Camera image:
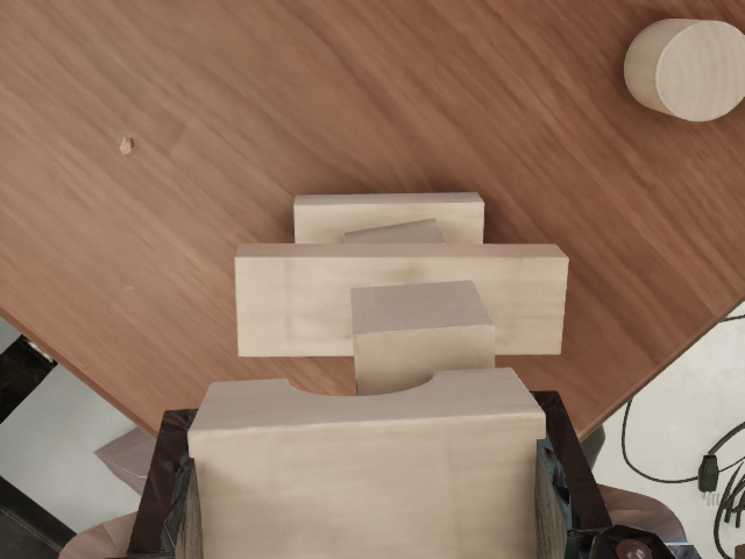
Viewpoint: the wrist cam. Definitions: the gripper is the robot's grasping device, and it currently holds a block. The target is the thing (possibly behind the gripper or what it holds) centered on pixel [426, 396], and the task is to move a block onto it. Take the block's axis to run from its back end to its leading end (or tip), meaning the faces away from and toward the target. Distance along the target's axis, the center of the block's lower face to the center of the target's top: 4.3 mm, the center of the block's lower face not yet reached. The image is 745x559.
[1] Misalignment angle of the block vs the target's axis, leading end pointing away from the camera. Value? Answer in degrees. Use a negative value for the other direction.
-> +7
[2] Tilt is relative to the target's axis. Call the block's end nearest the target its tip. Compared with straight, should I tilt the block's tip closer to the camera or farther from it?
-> Closer to the camera.
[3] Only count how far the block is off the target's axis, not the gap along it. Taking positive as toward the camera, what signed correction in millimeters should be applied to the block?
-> +6.0 mm
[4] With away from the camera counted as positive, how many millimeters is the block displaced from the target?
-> 6.0 mm
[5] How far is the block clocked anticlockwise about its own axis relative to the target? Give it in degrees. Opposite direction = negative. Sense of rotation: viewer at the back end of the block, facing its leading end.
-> -1
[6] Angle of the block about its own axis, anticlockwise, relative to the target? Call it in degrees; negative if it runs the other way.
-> -1
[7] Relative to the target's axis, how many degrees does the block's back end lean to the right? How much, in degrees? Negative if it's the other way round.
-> +1
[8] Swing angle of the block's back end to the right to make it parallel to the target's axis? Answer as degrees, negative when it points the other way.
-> -1
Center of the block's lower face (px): (365,441)
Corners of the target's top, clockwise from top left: (350,333), (496,323), (498,455), (360,466)
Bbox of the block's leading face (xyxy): [209, 365, 513, 516]
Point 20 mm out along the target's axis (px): (437,444)
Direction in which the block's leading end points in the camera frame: [-0.04, -0.19, 0.98]
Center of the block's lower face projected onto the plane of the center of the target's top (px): (364,431)
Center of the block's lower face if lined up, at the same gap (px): (428,405)
